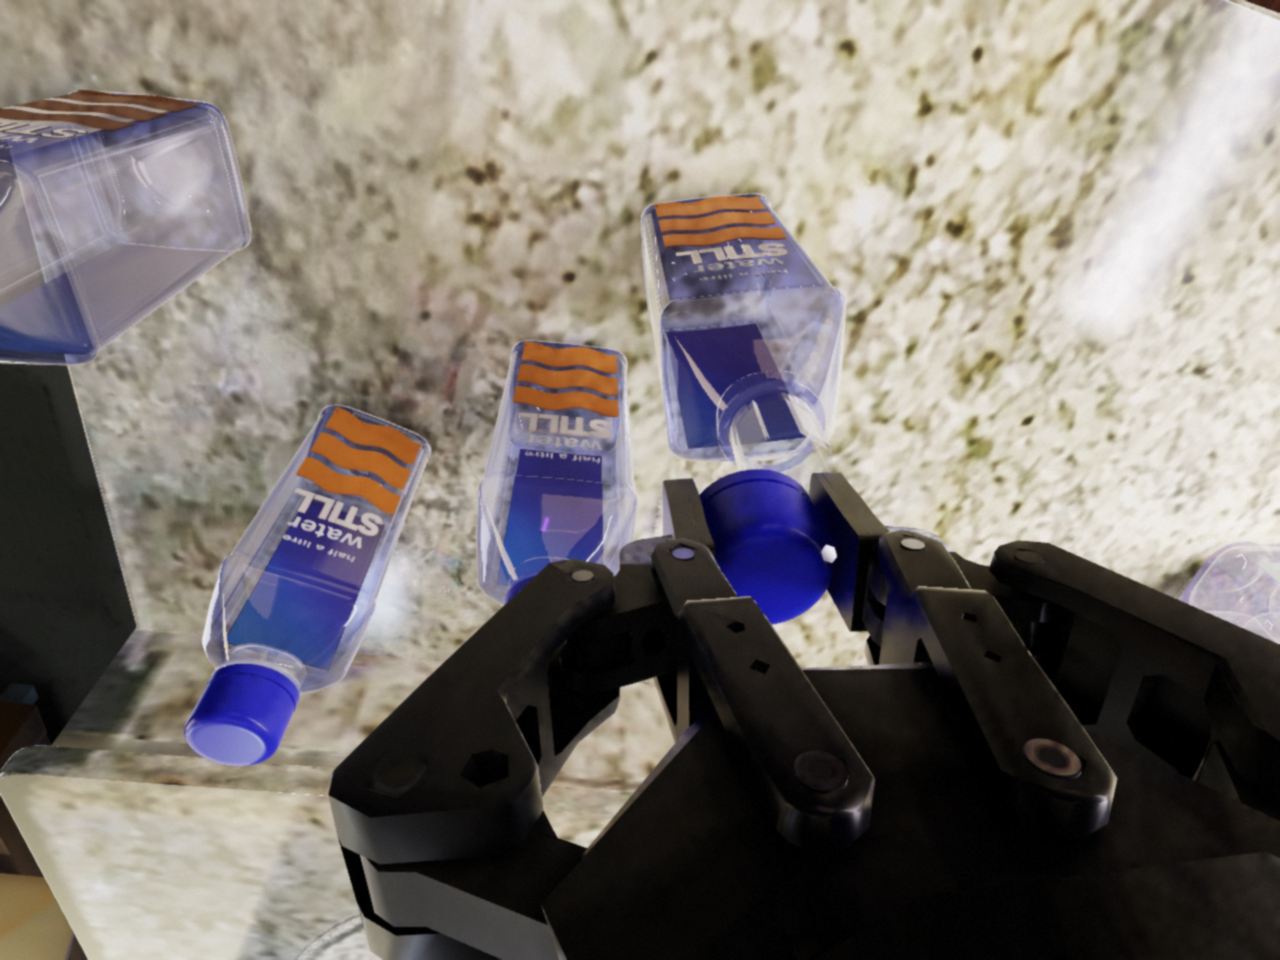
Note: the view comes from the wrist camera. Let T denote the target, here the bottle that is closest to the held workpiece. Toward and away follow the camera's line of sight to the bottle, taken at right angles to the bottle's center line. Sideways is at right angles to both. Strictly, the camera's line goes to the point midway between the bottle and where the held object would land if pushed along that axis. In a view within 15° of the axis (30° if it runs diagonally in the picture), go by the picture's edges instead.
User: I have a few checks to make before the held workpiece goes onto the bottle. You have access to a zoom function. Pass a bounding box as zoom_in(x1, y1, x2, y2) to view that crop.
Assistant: zoom_in(530, 350, 850, 670)
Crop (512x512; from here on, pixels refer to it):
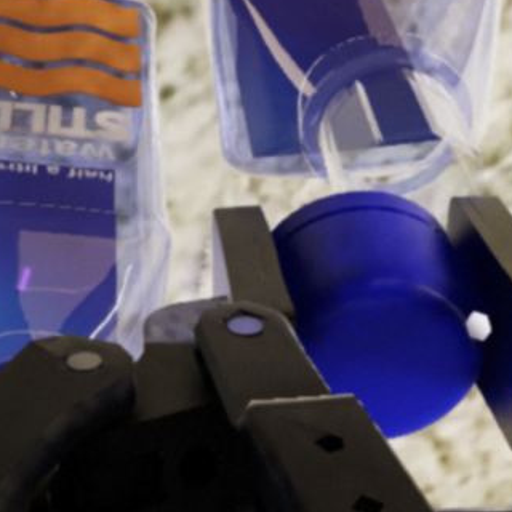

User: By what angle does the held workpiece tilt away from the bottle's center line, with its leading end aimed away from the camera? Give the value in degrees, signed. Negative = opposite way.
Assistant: 2
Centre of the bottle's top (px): (411,191)
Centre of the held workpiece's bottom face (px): (352,275)
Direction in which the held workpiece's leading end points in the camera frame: [-0.04, -0.55, 0.83]
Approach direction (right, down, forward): [-0.05, -0.58, 0.81]

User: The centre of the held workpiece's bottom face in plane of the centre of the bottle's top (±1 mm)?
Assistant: No
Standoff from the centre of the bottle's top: 19.4 mm
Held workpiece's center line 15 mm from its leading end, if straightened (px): (370,340)
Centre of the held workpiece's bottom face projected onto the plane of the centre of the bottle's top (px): (331,204)
